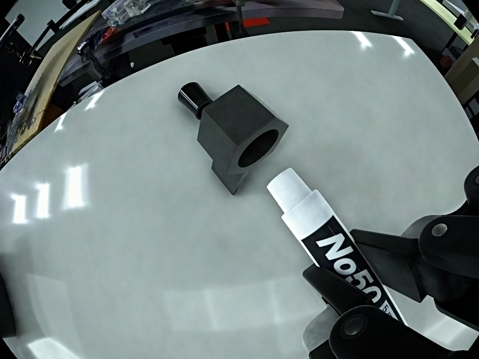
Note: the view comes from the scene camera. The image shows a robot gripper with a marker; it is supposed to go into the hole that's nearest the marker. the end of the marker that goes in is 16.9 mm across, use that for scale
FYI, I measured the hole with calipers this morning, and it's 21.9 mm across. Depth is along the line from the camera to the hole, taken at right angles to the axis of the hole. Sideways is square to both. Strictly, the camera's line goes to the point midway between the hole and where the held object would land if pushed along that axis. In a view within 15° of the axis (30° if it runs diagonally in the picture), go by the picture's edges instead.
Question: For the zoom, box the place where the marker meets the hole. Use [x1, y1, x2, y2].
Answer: [200, 90, 420, 310]
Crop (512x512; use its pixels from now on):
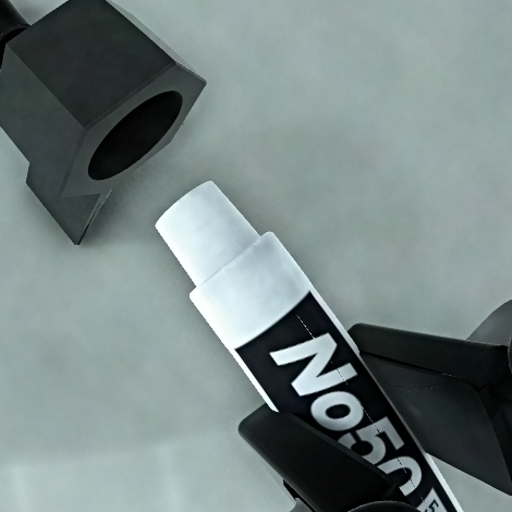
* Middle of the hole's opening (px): (137, 137)
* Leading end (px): (184, 204)
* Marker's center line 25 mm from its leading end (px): (277, 326)
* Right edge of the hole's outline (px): (181, 95)
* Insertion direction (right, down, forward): [-0.61, -0.74, 0.29]
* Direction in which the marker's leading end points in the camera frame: [-0.56, -0.77, 0.30]
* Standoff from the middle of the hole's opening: 0.0149 m
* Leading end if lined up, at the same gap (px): (193, 199)
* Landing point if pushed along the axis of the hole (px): (126, 141)
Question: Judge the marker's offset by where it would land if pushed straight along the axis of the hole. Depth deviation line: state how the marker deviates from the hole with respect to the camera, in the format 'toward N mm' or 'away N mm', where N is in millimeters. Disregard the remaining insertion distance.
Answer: toward 2.1 mm
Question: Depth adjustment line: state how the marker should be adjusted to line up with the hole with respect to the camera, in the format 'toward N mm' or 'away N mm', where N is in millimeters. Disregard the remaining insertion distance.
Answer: away 2.1 mm
